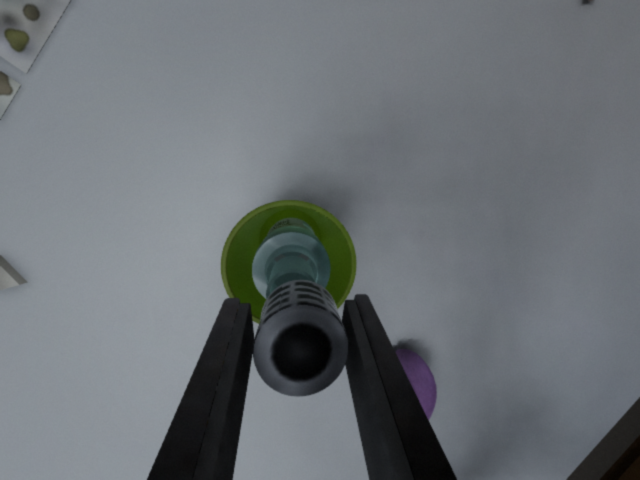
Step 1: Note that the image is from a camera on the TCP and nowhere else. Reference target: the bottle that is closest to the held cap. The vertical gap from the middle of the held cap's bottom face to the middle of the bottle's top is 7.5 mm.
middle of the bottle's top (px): (292,294)
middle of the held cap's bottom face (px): (300,317)
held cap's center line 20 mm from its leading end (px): (301,345)
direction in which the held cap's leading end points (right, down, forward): [-0.11, -0.06, 0.99]
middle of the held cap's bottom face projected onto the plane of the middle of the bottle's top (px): (299,307)
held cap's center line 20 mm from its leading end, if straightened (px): (303,353)
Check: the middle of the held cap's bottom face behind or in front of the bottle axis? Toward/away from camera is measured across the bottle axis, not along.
behind
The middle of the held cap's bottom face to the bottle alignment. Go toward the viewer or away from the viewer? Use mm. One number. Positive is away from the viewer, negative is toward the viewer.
-6
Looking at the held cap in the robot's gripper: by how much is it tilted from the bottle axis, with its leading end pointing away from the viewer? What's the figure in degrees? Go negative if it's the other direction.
6
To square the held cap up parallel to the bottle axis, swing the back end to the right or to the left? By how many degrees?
right, 1°
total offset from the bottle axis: 6 mm
